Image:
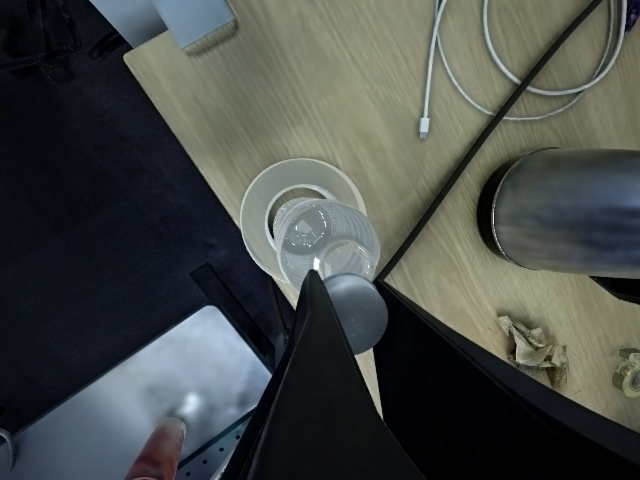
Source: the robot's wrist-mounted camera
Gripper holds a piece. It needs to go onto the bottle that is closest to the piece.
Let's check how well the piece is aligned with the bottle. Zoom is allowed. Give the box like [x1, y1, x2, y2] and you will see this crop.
[270, 220, 420, 370]
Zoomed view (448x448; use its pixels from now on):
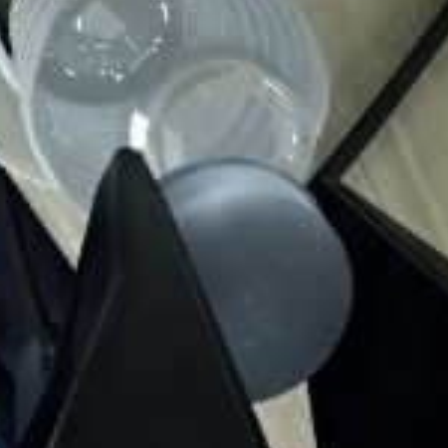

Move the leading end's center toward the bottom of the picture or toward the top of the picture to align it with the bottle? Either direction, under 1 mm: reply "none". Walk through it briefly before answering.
Leading end at (220, 261), bottle at (239, 152)
Gap along the axis ≈ 23.1 mm
Pushed straight on, it lands at (182, 203)
Its miss has a component of 47.4 px toward the bottom of the picture
Scale that way ≈ 6.24 px/mm
Offset = 47.4 / 6.24 = 7.6 mm
Answer: Up

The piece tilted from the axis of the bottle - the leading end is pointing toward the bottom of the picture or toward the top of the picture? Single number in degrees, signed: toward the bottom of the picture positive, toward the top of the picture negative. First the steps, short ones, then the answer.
Leading end at (220, 261)
10 mm back along its center line: (242, 297)
If it were straight, that would be at (242, 294)
The difference has a component of 2.7 px toward the bottom of the picture
At about 8.06 px/mm, that's 2.7 / 8.06 = 0.3 mm
Its back end leans asin(0.3 / 10) = 2° that way, so its leading end points toward the top of the picture
Answer: -2

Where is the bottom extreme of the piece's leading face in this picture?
(218, 363)

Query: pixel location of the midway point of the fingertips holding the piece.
(211, 179)

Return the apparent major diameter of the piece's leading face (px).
225 px

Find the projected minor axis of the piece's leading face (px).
202 px

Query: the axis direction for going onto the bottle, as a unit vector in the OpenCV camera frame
[-0.18, -0.16, 0.97]

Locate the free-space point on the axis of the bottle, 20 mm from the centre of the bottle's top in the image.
(281, 192)

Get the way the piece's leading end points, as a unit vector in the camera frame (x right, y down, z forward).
[-0.18, -0.19, 0.97]

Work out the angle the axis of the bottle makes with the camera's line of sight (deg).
22 degrees
